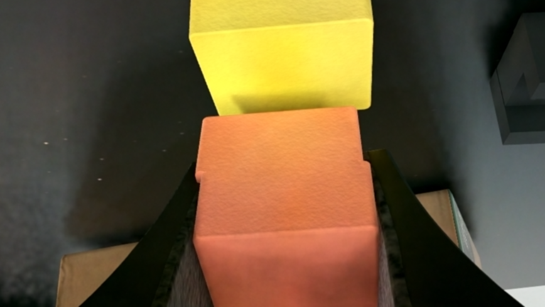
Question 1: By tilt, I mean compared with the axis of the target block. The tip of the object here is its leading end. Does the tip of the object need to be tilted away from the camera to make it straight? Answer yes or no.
no
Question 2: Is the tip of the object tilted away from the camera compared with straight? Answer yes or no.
yes
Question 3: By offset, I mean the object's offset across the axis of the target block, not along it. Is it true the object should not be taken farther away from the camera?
Yes
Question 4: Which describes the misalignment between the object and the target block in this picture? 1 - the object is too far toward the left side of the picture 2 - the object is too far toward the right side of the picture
1
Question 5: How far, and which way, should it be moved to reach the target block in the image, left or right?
1.1 mm right
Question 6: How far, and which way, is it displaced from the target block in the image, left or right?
1.1 mm left
